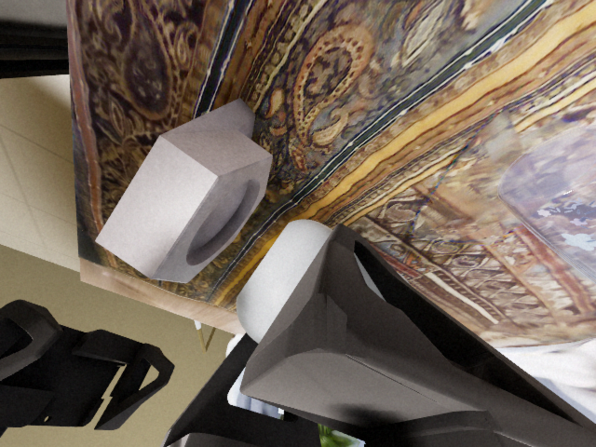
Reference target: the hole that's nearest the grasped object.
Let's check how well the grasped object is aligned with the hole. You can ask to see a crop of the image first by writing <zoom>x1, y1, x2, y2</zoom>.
<zoom>0, 70, 330, 400</zoom>
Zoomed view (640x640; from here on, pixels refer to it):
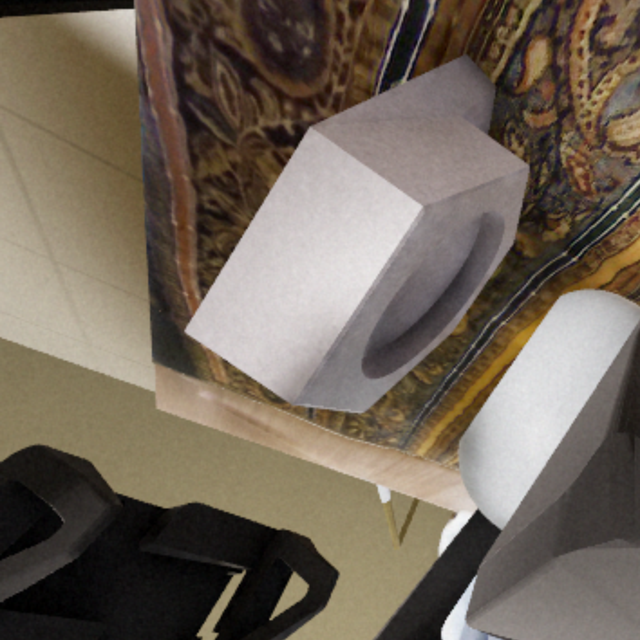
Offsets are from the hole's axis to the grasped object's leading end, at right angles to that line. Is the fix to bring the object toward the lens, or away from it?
Away from the lens, 16 mm.
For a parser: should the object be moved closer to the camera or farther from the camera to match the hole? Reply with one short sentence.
It should be moved farther from the camera.
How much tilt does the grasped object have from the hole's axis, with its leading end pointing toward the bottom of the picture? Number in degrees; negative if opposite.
1
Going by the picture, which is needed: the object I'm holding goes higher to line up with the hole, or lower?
higher
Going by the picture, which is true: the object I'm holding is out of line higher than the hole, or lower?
lower
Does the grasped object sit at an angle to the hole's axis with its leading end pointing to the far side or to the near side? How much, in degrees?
0°
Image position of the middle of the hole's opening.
[444, 294]
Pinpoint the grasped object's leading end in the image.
[512, 364]
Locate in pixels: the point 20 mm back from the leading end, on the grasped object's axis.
[571, 403]
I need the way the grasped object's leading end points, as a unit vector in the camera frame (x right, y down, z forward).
[-0.82, -0.57, -0.04]
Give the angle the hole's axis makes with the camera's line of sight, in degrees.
74°
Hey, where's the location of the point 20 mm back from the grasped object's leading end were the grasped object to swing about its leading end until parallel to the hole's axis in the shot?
[570, 404]
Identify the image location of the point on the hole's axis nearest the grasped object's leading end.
[523, 350]
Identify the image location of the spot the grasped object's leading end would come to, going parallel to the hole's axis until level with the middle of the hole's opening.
[419, 299]
